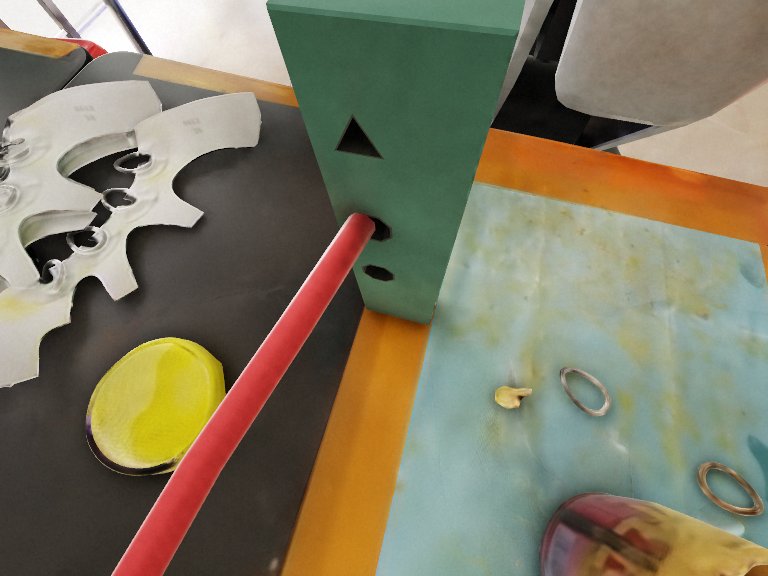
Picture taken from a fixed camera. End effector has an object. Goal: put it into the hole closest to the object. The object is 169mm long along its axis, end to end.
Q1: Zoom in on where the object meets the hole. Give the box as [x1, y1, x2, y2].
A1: [310, 170, 440, 300]
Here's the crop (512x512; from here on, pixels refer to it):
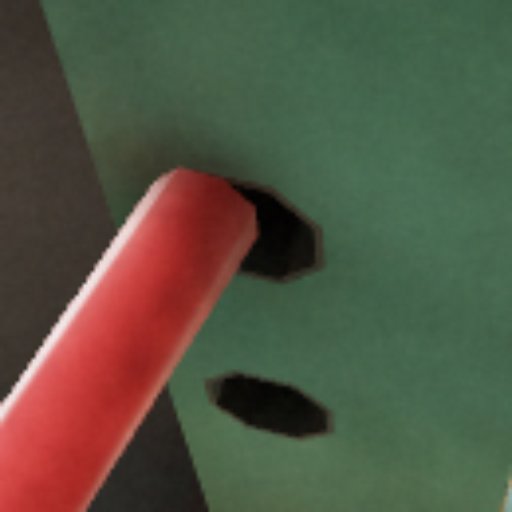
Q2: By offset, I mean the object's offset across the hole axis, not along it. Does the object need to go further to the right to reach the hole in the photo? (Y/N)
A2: Y
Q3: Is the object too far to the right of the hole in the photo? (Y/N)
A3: N
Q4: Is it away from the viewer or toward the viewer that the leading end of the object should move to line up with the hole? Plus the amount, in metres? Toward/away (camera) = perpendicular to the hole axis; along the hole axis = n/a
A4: away, 0.004 m
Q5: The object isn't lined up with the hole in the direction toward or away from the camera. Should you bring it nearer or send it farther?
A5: Farther
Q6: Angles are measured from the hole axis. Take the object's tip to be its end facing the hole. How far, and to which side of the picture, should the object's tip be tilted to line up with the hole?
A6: 8° to the left
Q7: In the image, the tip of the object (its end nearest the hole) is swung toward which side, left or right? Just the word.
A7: right
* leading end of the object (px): [209, 204]
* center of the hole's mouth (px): [240, 230]
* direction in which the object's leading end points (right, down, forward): [0.41, -0.84, 0.35]
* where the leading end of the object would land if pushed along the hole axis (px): [213, 192]
